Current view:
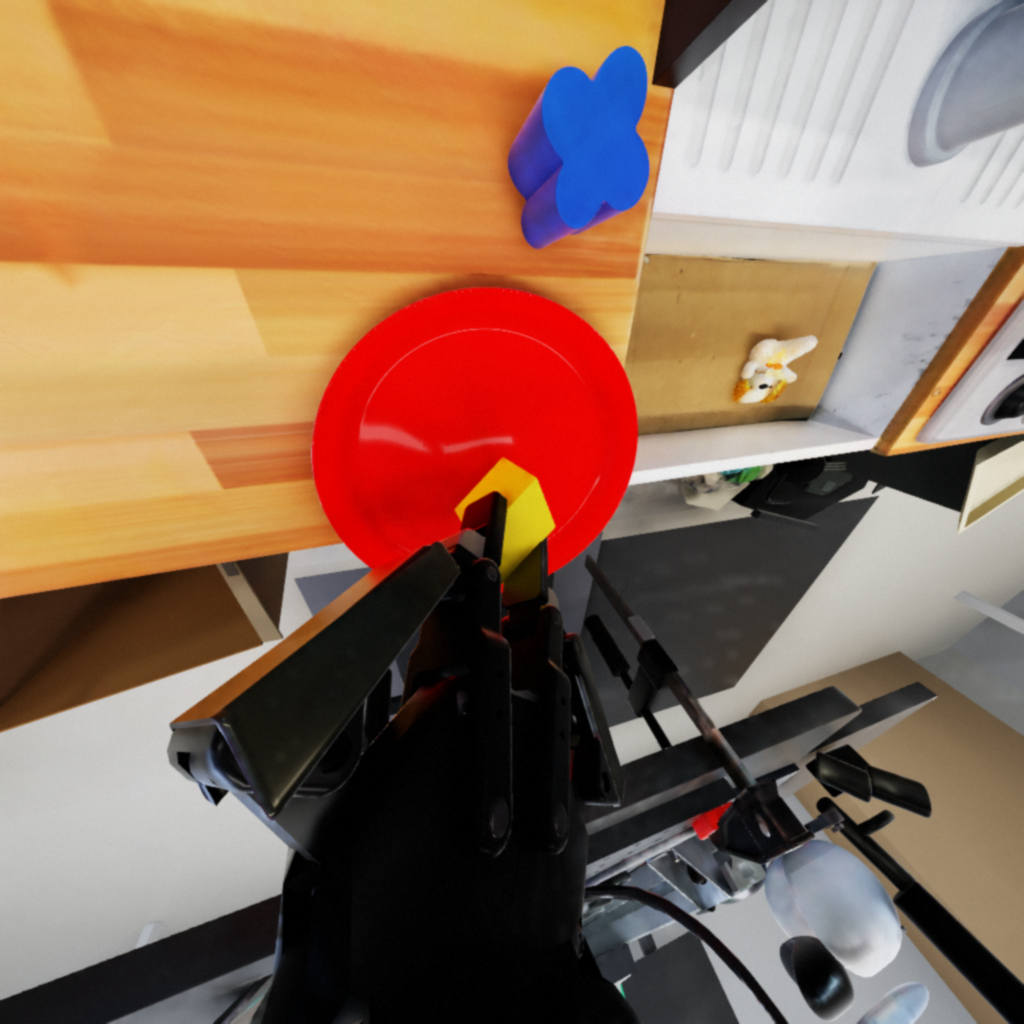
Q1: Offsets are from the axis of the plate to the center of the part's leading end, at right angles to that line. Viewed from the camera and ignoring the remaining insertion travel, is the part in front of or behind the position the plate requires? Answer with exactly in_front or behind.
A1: behind
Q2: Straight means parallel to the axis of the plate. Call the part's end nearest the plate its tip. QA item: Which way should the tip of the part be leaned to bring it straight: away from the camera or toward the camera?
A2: The tip should be leaned 5.1° toward the camera.
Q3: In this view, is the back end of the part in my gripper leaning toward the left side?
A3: No
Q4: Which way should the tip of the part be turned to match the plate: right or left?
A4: Right
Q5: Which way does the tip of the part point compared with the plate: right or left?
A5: Left
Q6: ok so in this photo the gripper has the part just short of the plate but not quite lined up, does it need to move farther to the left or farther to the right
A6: farther to the right
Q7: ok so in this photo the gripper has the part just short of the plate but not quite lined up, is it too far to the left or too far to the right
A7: too far to the left
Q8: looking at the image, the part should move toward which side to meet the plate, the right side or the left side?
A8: the right side
